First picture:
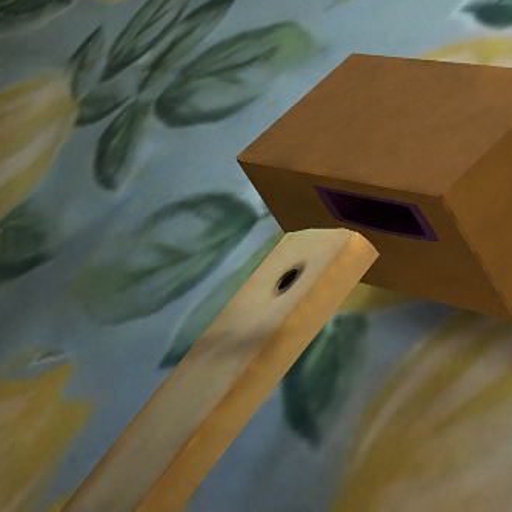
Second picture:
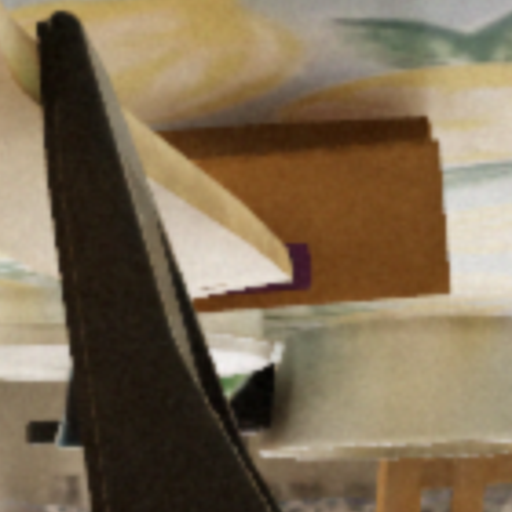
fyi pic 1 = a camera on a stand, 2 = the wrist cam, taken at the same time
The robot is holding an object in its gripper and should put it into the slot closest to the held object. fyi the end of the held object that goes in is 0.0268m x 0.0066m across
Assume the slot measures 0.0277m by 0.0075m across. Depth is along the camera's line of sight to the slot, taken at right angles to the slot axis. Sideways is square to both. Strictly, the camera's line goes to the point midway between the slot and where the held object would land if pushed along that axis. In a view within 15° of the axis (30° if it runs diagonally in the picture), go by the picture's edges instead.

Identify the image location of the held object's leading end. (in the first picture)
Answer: (338, 237)
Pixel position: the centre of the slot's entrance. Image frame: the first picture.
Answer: (375, 214)
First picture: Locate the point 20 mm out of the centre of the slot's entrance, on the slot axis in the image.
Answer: (298, 286)
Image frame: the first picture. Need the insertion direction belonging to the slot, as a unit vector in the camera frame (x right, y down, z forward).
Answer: [0.67, -0.63, 0.41]
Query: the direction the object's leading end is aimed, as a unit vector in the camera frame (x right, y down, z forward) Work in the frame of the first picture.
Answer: [0.57, -0.71, 0.41]
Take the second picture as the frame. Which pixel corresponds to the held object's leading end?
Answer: (224, 276)
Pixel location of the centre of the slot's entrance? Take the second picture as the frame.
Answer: (219, 270)
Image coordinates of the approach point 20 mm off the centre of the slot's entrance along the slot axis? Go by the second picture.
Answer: (208, 274)
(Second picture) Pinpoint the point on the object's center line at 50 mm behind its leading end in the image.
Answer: (168, 250)
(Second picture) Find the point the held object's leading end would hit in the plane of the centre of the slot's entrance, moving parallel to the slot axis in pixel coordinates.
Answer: (227, 275)
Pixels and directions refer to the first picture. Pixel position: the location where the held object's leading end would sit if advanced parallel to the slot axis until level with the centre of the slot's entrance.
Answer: (367, 209)
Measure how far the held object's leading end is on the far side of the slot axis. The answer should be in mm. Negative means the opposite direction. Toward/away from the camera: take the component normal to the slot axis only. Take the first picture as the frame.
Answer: 1.0
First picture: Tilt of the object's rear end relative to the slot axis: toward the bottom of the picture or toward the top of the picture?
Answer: Down
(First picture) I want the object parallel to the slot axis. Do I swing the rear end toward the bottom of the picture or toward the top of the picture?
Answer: Up
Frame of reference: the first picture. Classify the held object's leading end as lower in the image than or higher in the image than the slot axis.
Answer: Higher
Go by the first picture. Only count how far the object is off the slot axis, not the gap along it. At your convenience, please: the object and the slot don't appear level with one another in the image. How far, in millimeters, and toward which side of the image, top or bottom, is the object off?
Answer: Toward the top, 1.6 mm
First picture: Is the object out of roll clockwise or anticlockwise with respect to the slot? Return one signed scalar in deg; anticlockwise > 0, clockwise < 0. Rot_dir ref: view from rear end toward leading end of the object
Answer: 7
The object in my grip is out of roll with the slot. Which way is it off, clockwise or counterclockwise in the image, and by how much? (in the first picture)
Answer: Counterclockwise, by 7°.
